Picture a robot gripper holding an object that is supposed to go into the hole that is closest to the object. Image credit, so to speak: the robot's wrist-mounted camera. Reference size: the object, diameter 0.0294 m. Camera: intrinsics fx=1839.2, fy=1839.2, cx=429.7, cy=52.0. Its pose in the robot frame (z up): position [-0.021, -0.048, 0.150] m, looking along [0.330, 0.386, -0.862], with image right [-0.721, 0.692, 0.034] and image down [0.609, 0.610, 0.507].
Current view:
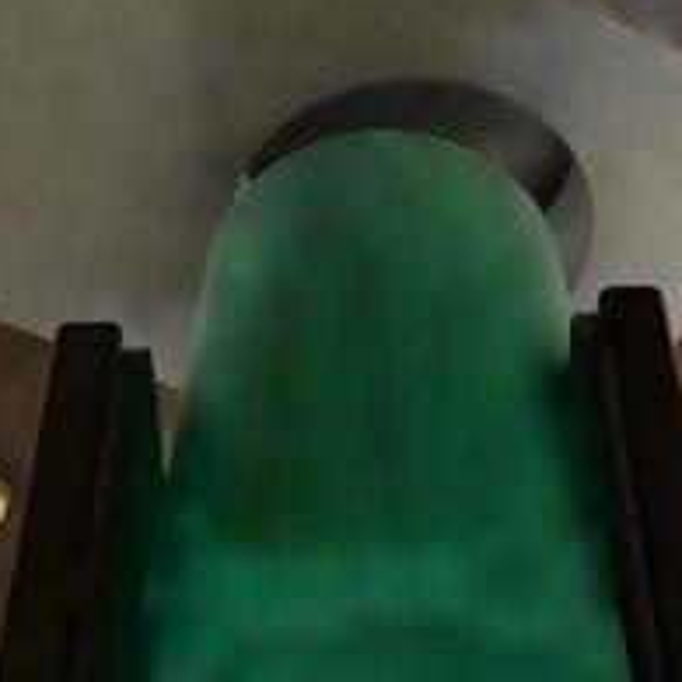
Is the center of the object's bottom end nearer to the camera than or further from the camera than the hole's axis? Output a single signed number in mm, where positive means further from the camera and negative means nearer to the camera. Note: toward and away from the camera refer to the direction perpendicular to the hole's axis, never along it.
1

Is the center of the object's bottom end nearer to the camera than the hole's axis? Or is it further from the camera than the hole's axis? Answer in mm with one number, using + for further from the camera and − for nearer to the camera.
1

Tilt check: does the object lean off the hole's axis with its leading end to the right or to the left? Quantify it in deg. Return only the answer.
0 deg

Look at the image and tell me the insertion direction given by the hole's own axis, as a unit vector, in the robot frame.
[0.00, 0.00, -1.00]

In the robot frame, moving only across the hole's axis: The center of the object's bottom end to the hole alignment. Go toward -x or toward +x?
-x

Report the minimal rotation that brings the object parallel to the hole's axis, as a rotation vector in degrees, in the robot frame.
[-7, 6, 0]

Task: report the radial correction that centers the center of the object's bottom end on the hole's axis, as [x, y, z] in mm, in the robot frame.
[-2.9, 0.7, 0.0]

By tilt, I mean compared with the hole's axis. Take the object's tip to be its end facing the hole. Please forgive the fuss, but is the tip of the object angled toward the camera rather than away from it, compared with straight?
No

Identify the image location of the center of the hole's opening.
[413, 232]

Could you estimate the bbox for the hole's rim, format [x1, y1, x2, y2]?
[232, 78, 594, 371]

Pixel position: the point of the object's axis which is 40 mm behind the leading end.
[387, 603]

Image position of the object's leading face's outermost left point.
[203, 295]

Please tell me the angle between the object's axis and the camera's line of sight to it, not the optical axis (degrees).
29 deg

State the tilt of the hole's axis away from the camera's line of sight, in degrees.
36 deg

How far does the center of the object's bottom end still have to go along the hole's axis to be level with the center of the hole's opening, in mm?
6 mm

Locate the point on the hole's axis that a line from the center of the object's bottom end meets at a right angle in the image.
[415, 274]

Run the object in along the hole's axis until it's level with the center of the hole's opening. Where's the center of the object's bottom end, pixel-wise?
[383, 247]

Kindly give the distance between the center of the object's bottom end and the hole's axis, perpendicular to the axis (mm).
3 mm

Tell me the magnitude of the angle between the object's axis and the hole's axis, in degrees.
9 deg
